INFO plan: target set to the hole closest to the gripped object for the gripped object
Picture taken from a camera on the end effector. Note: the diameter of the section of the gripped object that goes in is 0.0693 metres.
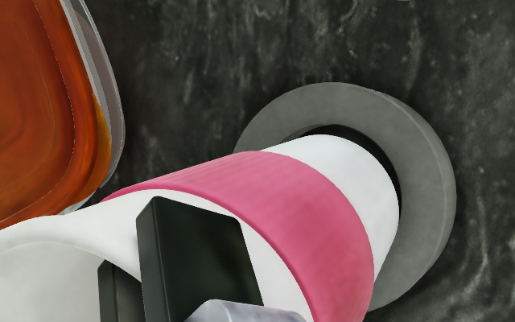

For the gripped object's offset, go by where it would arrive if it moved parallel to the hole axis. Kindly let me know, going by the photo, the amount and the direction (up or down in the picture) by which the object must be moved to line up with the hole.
Up, 3.3 mm

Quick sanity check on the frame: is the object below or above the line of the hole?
Below

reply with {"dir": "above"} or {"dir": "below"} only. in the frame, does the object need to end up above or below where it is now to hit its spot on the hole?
{"dir": "above"}

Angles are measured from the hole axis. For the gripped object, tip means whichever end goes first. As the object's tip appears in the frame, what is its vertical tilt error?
Tip tilted up

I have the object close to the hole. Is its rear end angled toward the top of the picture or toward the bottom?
Bottom

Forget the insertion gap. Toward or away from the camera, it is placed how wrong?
Too much toward the camera

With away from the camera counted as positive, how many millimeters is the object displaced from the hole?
-1.9 mm
